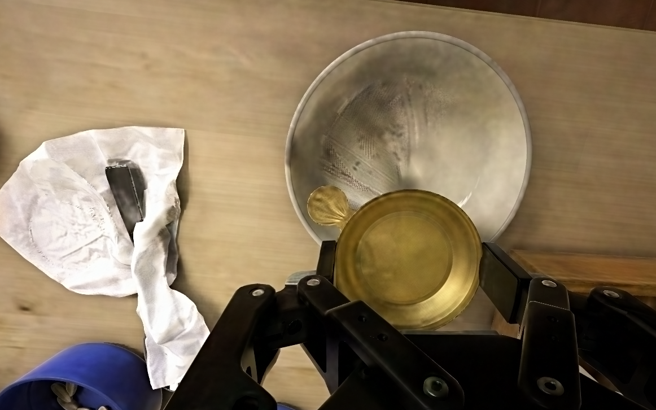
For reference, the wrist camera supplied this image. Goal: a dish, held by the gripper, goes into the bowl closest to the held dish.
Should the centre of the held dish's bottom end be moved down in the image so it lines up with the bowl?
no
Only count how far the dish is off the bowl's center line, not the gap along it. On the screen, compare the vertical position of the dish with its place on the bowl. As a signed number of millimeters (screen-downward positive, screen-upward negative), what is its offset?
+43.1 mm
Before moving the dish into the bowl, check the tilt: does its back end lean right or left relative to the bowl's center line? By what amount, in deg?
0°
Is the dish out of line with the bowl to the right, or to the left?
left
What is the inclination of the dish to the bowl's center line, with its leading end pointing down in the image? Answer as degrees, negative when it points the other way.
+7
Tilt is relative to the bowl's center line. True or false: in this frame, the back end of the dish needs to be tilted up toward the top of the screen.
False
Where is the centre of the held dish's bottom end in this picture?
[404, 258]
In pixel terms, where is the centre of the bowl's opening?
[409, 169]
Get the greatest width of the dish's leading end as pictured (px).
107 px
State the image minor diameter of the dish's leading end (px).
102 px
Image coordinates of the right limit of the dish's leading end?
[457, 258]
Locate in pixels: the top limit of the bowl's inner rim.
[416, 36]
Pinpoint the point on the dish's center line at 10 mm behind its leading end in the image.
[408, 264]
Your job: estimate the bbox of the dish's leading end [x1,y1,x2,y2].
[350, 205, 457, 309]
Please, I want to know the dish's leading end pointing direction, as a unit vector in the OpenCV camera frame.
[-0.02, -0.15, 0.99]
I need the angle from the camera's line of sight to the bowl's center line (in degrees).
14°
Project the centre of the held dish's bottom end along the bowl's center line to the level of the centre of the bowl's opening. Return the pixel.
[395, 239]
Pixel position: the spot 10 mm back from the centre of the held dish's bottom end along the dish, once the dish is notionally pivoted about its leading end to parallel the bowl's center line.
[407, 267]
